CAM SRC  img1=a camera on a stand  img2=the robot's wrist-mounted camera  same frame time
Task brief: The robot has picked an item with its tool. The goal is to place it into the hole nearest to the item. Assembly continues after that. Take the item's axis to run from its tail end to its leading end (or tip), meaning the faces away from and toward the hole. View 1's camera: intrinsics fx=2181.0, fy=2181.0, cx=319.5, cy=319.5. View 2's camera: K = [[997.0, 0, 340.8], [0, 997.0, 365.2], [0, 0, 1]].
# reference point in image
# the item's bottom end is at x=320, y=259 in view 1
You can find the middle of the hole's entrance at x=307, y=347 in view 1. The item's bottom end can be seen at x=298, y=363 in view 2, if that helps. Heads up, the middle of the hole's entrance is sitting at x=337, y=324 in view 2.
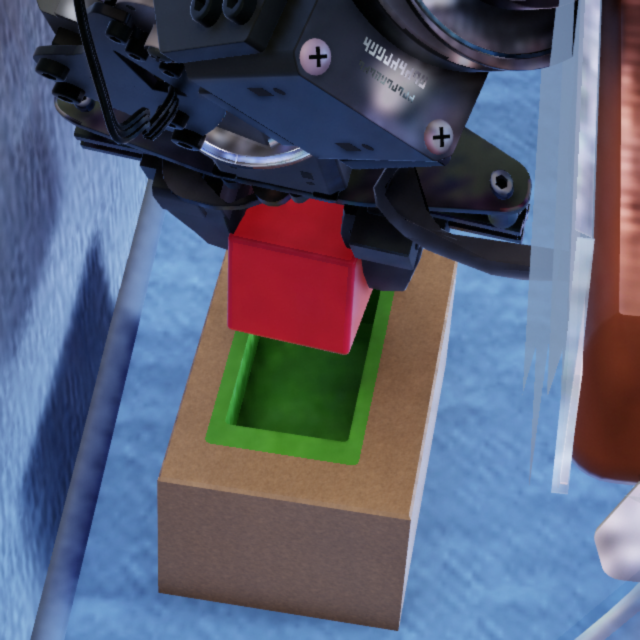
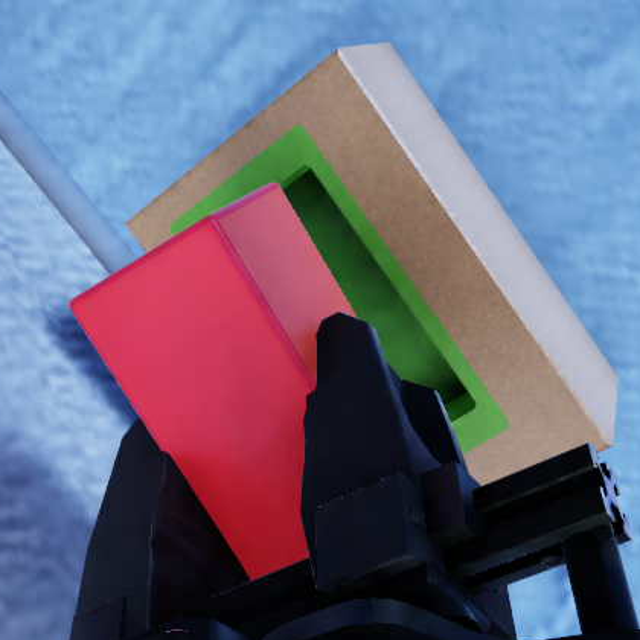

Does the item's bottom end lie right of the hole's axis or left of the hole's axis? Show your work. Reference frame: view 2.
Leading end at x=298, y=363, hole at x=337, y=324
Gap along the axis ≈ 29.7 mm
Pushed straight in, it lands at x=343, y=318
Its miss has a component of 6.2 px right
Scale that way ≈ 4.61 px/mm
Offset = 6.2 / 4.61 = 1.3 mm
Final answer: right
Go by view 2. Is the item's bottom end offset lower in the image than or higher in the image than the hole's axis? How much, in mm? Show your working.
Leading end at x=298, y=363, hole at x=337, y=324
Gap along the axis ≈ 29.7 mm
Pushed straight in, it lands at x=343, y=318
Its miss has a component of 7.2 px up in the image
Scale that way ≈ 4.59 px/mm
Offset = 7.2 / 4.59 = 1.6 mm
Final answer: 1.6 mm higher
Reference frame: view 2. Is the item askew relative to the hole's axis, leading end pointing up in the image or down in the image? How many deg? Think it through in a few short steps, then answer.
Leading end at x=298, y=363
20 mm back along its center line: x=260, y=404
If it were straight, that would be at x=259, y=402
The difference has a component of 2.4 px down in the image
At about 5.7 px/mm, that's 2.4 / 5.7 = 0.4 mm
Its tail end leans asin(0.4 / 20) = 1° that way, so its leading end points up in the image
Final answer: 1 degree up
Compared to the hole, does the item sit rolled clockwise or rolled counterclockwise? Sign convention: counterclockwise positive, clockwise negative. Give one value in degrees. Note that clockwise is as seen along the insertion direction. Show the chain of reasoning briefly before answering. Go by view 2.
Across its leading end, its midline runs from x=210, y=219 to x=380, y=499
Matched to the hole, that would run from x=197, y=228 to x=393, y=492
So it's rolled about 6° clockwise
Final answer: -6
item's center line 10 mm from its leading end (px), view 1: x=322, y=229
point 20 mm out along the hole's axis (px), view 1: x=310, y=289
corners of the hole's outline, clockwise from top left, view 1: x=269, y=259, x=383, y=276, x=347, y=442, x=224, y=423
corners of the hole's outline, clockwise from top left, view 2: x=199, y=245, x=307, y=162, x=478, y=406, x=364, y=473
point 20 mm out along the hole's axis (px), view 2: x=307, y=354
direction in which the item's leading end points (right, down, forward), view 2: [0.27, -0.34, 0.90]
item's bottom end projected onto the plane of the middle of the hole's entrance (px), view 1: x=315, y=347
